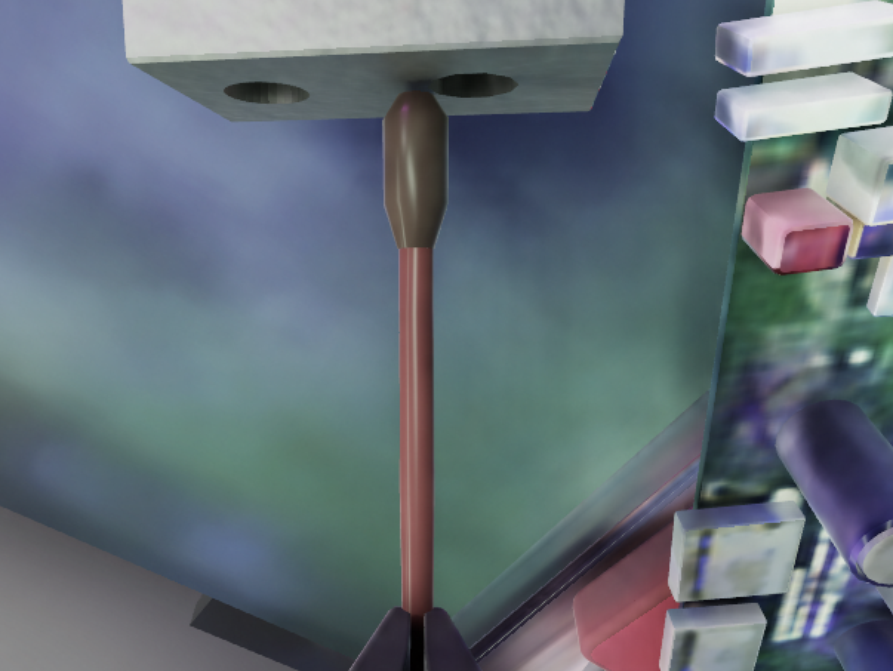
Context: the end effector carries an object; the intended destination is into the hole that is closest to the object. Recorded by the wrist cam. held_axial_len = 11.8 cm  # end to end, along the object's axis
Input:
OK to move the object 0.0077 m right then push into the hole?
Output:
Yes. It's already straight, so go ahead.
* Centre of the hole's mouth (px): (473, 86)
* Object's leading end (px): (415, 95)
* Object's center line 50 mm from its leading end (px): (416, 459)
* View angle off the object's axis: 76.1°
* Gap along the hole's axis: 0.0013 m
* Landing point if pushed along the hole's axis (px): (415, 85)
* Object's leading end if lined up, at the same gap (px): (472, 96)
